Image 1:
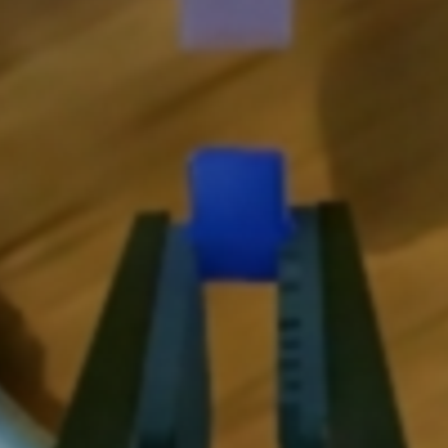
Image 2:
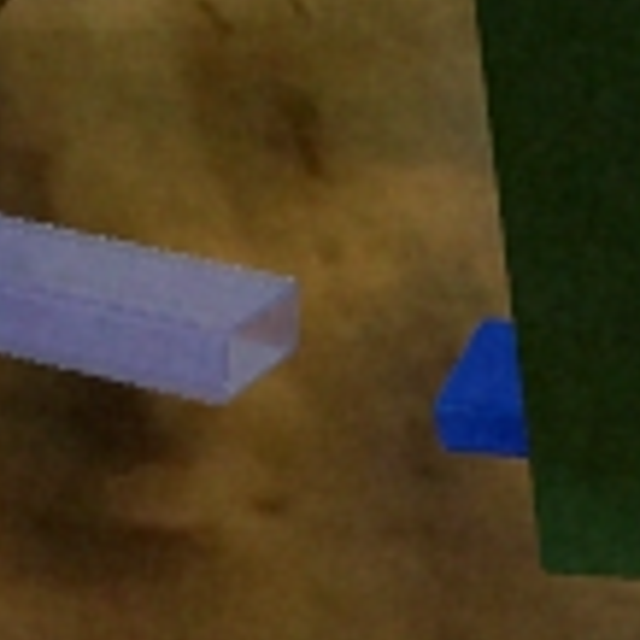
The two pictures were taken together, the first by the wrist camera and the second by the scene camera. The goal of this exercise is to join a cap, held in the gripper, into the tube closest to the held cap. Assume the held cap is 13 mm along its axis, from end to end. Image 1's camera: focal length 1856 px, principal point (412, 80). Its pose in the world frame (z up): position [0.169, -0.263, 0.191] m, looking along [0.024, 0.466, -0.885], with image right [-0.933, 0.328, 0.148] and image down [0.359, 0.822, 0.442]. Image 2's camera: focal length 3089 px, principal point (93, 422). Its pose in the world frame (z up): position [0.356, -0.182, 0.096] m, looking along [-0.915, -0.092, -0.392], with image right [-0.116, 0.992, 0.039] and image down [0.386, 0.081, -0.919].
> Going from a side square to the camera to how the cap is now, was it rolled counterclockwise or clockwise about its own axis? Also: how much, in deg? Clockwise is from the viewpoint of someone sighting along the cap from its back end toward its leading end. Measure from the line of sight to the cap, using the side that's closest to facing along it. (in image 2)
counterclockwise, 35°
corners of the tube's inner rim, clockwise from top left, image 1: (183, 32), (282, 29), (285, 46), (185, 49)
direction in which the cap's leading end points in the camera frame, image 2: [-0.89, -0.06, 0.44]
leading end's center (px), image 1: (236, 154)
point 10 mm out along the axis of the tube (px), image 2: (420, 378)
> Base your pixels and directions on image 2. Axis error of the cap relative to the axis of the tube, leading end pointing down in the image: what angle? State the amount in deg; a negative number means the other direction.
9
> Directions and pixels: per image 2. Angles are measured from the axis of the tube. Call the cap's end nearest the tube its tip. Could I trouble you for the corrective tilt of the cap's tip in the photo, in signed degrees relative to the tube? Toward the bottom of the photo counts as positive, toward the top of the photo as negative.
-9°
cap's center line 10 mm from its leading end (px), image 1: (241, 248)
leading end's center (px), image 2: (461, 384)
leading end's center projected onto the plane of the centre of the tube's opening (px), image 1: (236, 40)
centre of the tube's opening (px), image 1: (234, 39)
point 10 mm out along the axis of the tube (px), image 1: (235, 131)
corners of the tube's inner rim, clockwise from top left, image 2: (228, 336), (298, 288), (293, 346), (224, 397)
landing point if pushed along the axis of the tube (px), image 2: (263, 339)
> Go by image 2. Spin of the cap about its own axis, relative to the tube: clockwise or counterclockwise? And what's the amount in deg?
counterclockwise, 15°
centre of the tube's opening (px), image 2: (262, 342)
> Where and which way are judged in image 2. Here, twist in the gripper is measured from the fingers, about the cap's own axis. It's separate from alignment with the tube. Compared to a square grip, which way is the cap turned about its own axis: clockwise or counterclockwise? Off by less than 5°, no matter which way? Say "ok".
counterclockwise
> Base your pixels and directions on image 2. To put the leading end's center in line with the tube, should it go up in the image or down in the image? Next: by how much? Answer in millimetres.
down, 0.2 mm
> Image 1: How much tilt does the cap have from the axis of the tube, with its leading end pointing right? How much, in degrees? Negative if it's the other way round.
-3
